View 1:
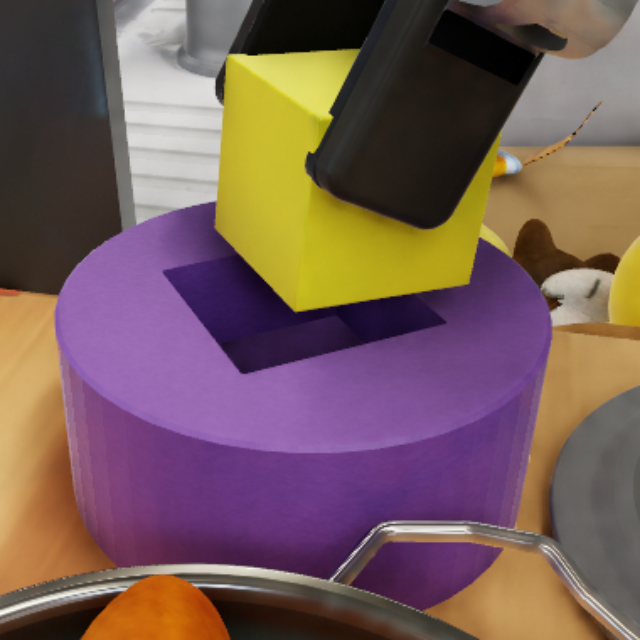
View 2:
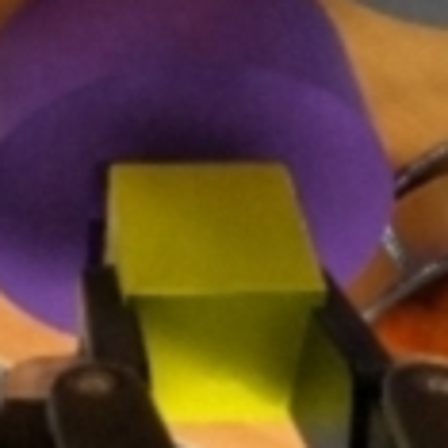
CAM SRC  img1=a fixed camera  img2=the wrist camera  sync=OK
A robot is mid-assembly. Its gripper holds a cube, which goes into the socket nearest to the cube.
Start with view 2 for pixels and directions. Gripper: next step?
Tilt the cube's back end 4° further from the camera, pivoting on its leading end. Move the cube 1.7 mm to the left and 6.3 mm further from the camera. Then slide it straight in.

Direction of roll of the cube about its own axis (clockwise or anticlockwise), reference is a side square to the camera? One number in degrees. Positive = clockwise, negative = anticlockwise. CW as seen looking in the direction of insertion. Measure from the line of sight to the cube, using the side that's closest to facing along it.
+13

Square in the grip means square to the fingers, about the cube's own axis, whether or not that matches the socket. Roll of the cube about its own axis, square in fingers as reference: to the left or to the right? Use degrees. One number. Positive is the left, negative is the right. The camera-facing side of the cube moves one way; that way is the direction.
0

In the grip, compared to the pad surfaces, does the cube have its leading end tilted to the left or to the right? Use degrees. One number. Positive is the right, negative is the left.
0

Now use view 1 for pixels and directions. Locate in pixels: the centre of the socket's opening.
[297, 295]

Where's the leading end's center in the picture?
[336, 255]

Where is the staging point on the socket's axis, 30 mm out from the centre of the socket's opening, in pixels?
[302, 114]

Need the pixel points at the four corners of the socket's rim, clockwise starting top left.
[161, 270], [341, 231], [448, 323], [241, 375]

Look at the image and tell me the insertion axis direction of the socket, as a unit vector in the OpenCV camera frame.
[0.04, 0.84, 0.54]

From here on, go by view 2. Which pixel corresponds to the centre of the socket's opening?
[179, 227]

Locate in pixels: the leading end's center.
[189, 228]

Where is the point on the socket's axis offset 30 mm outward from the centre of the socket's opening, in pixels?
[201, 370]

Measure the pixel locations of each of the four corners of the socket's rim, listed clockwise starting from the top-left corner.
[94, 160], [286, 162], [255, 286], [84, 286]

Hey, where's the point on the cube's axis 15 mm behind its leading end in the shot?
[202, 293]

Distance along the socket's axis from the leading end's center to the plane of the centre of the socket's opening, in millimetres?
6.0 mm

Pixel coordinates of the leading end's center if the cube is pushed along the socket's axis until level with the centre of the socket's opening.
[185, 202]

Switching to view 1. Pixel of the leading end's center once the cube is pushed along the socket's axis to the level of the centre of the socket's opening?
[334, 288]
